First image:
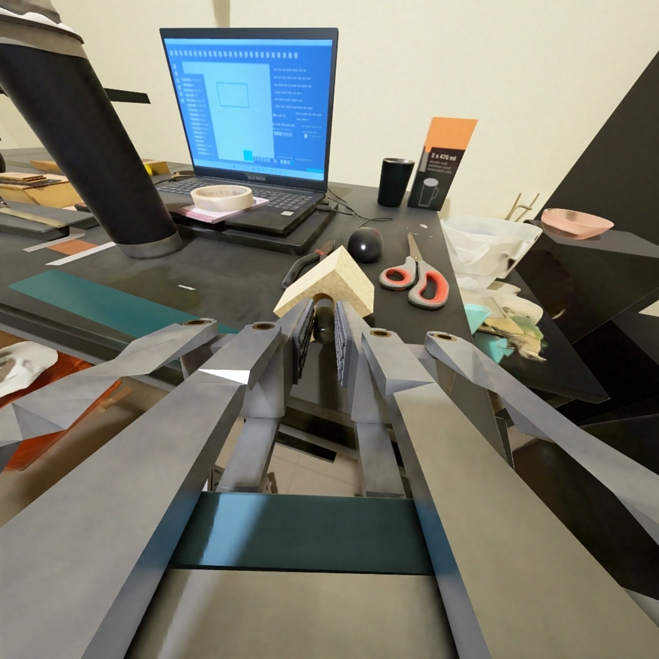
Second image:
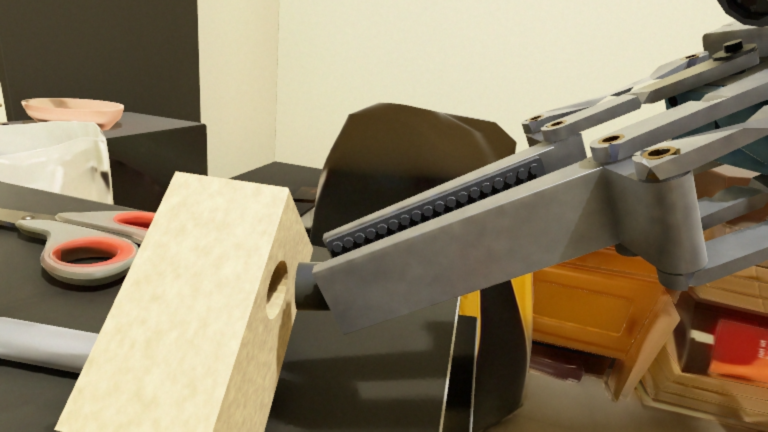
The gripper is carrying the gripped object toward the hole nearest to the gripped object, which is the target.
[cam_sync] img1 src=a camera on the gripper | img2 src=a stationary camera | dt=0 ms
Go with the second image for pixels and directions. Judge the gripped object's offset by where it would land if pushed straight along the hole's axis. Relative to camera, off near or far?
Far
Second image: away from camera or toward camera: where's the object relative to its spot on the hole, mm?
away from camera, 2.4 mm
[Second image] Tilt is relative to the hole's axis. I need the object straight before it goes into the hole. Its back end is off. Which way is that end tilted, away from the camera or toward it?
Away from the camera.
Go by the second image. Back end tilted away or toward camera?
away
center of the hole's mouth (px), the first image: (322, 302)
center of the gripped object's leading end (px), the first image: (325, 307)
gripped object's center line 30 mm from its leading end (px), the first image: (323, 334)
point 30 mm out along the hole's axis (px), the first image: (313, 329)
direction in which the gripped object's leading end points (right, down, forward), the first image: [0.03, -0.67, 0.74]
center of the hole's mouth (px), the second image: (277, 289)
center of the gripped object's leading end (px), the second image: (299, 286)
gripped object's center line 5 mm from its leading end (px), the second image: (315, 286)
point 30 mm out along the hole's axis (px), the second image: (373, 305)
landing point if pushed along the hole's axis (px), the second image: (281, 283)
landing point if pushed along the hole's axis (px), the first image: (326, 302)
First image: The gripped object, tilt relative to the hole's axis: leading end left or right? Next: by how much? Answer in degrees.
left, 8°
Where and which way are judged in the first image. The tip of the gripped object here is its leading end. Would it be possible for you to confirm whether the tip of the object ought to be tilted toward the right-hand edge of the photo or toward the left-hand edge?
It ought to be tilted toward the right-hand edge.
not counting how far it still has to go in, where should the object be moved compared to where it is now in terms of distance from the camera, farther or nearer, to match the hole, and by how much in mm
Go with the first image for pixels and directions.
farther, 1.1 mm
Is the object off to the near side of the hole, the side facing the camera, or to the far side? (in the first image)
near
